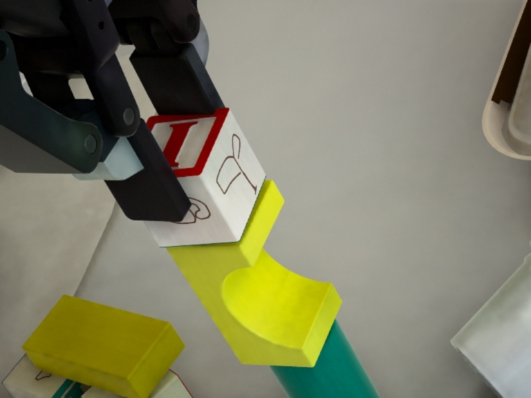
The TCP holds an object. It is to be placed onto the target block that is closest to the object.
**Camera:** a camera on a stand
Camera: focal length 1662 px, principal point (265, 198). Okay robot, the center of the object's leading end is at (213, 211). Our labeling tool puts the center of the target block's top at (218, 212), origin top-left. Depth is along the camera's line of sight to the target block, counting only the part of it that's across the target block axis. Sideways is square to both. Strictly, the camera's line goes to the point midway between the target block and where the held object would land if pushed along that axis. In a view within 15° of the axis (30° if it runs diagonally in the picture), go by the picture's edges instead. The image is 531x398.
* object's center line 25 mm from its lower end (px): (180, 155)
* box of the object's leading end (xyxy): [158, 174, 267, 248]
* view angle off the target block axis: 53°
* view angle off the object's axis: 53°
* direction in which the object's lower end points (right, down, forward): [0.39, 0.70, 0.61]
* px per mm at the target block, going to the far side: 1.9
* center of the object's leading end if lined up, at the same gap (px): (215, 207)
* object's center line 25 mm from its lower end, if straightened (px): (179, 155)
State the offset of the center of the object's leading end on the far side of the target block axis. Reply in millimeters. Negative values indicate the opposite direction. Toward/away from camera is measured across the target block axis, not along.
-1.2
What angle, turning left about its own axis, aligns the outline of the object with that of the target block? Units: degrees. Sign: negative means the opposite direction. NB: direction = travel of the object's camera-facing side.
5
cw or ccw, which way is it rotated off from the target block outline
ccw
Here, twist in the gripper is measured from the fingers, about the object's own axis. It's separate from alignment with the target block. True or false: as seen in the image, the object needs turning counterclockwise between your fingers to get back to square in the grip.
False
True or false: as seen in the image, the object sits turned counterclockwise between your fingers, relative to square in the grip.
True
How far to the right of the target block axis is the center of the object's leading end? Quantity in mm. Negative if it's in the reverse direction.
-1.3
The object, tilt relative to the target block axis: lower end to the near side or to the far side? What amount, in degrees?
0°
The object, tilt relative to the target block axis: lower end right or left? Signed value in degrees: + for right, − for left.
0
